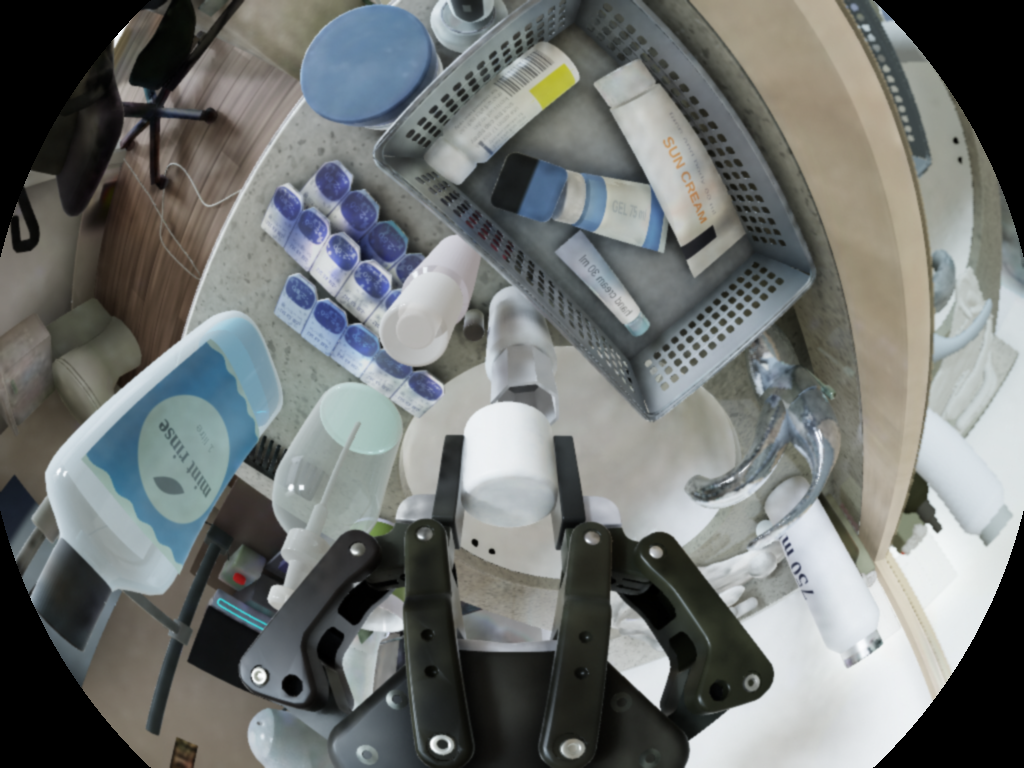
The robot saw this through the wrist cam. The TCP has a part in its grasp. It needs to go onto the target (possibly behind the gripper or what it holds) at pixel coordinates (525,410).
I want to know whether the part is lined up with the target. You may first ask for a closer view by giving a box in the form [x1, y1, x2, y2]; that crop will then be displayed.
[400, 360, 600, 560]
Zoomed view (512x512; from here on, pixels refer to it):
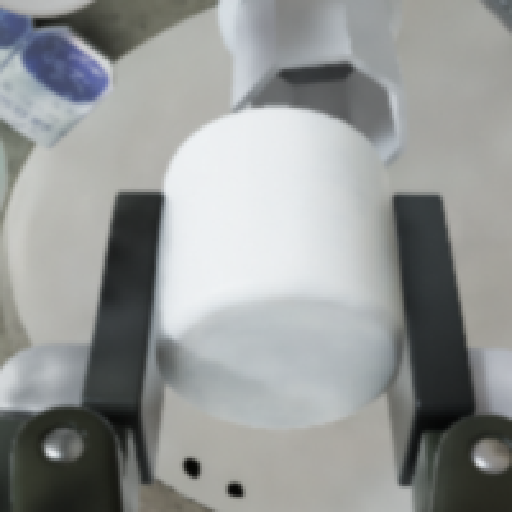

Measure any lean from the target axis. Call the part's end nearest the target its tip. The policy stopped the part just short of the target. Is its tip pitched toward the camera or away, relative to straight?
Its tip is pitched toward the camera.

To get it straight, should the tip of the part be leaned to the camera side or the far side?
Lean it 4° to the far side.

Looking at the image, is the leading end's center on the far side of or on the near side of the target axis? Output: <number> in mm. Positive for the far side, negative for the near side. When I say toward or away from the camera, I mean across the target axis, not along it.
5

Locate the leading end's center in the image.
(276, 186)

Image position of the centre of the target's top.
(321, 130)

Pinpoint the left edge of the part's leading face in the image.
(166, 191)

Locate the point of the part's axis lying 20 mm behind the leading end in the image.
(278, 285)

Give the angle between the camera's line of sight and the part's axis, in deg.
44

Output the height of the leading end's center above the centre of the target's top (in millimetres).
7

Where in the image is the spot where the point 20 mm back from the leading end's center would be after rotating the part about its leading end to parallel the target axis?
(278, 278)

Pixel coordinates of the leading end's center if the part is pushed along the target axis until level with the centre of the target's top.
(275, 159)

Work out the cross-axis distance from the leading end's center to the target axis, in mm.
9
